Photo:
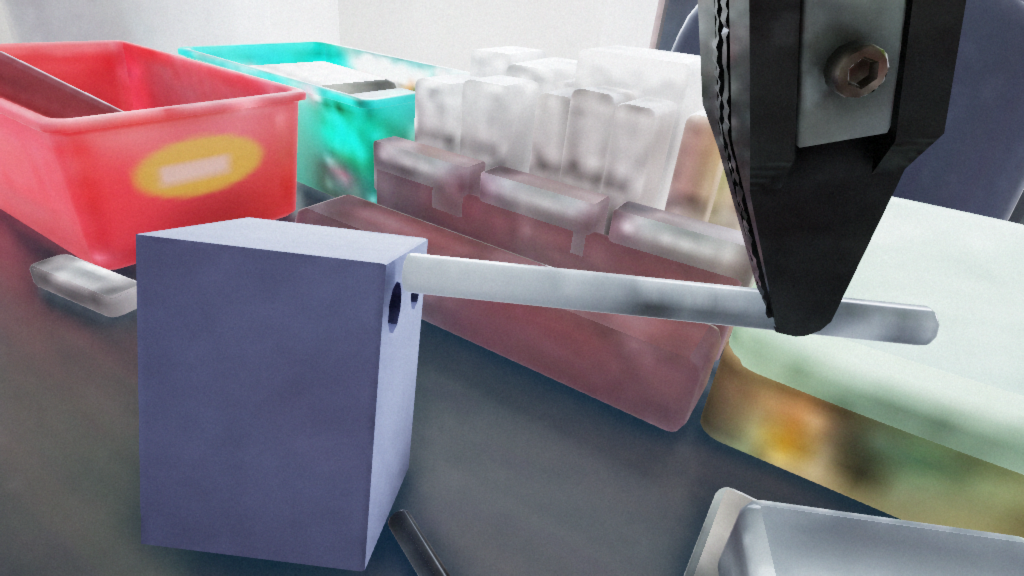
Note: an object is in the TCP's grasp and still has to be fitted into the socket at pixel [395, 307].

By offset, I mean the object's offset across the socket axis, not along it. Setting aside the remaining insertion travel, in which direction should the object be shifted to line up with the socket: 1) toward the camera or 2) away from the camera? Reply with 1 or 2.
2

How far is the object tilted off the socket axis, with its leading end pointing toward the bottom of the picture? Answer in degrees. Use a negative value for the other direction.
1

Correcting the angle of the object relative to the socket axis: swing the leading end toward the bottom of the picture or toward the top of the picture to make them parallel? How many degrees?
up, 1°

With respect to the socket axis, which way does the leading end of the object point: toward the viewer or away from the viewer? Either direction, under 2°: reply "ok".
ok

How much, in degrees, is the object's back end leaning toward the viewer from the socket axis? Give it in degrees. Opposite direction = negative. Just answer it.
0

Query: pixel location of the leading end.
[405, 272]

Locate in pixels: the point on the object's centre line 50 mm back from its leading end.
[712, 304]

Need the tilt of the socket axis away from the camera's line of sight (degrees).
78°

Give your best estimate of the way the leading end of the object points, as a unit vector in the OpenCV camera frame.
[-0.99, -0.10, 0.02]

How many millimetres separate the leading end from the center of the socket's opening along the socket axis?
2.3 mm

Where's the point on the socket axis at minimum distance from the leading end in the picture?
[408, 309]

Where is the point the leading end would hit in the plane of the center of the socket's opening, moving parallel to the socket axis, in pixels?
[391, 270]

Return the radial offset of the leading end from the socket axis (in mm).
8.6 mm
